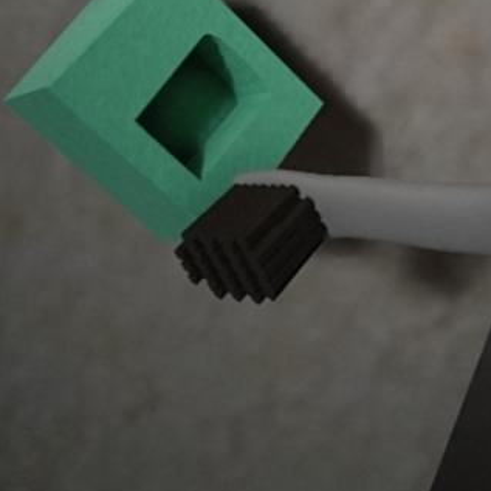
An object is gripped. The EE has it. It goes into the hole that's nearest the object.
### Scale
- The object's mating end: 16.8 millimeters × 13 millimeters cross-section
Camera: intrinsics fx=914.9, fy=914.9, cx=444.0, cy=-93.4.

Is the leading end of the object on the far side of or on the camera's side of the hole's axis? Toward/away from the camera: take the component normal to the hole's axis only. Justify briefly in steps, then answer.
Leading end at (213,230), hole at (207,103)
Gap along the axis ≈ 10.4 mm
Pushed straight in, it lands at (187,228)
Its miss has a component of 20.2 px towards the camera
Scale that way ≈ 5.46 px/mm
Offset = 20.2 / 5.46 = 3.7 mm
=> Camera's side
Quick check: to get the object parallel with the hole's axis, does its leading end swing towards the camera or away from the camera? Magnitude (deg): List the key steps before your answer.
If it were straight, the object would be seen about 24° from end-on
It's seen about 38° from end-on
Its back end leans 38 - 24 = 14° away from the camera, so its leading end points towards the camera
=> 14° away
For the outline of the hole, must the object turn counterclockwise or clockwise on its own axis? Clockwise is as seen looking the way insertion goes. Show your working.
Across its leading end, its midline runs from (202,210) to (223,249)
Matched to the hole, that would run from (198,214) to (227,245)
So it's rolled about 14° clockwise
=> Counterclockwise
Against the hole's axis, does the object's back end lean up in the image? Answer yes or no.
No
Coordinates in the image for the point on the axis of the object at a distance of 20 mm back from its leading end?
(298,235)
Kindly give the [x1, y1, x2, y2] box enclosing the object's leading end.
[168, 182, 253, 279]
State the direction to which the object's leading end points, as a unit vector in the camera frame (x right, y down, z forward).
[-0.78, 0.17, 0.60]
